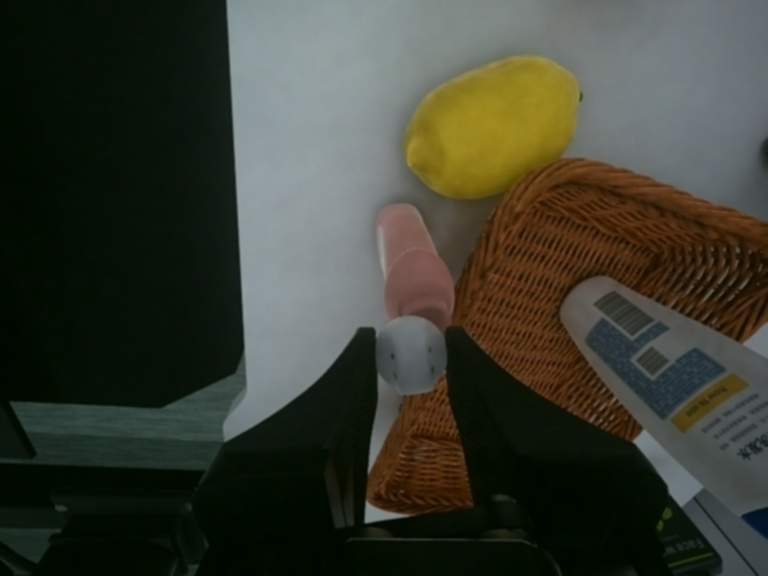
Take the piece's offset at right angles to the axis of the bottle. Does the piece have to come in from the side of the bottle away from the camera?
Yes
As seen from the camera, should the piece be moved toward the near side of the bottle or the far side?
near
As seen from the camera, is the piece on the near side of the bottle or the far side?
far
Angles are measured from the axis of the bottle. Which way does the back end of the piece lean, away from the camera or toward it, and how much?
Toward the camera, 24 degrees.
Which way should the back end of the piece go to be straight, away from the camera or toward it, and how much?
Away from the camera, 24 degrees.
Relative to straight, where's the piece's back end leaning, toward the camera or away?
It's leaning toward the camera.
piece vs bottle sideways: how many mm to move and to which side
9.9 mm, right
